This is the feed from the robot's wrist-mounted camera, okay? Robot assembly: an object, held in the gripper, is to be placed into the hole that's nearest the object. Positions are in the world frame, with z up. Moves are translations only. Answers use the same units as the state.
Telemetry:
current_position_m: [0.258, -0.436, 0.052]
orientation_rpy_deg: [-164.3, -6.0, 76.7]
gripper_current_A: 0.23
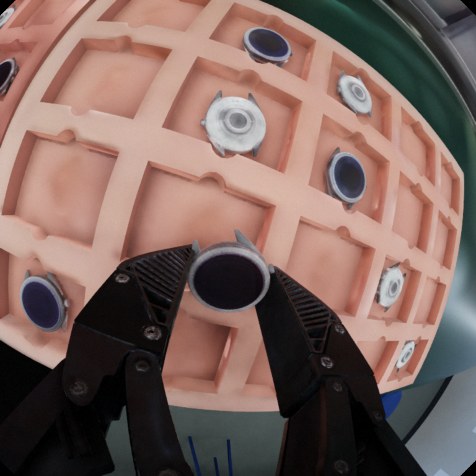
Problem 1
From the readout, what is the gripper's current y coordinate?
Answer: -0.436
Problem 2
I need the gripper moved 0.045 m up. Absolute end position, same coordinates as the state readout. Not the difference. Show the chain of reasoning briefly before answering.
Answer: Now at [0.258, -0.436, 0.052]
Move by [0.000, 0.000, 0.045]
x: 0.258 + 0.000 = 0.258
y: -0.436 + 0.000 = -0.436
z: 0.052 + 0.045 = 0.097
So: [0.258, -0.436, 0.097]
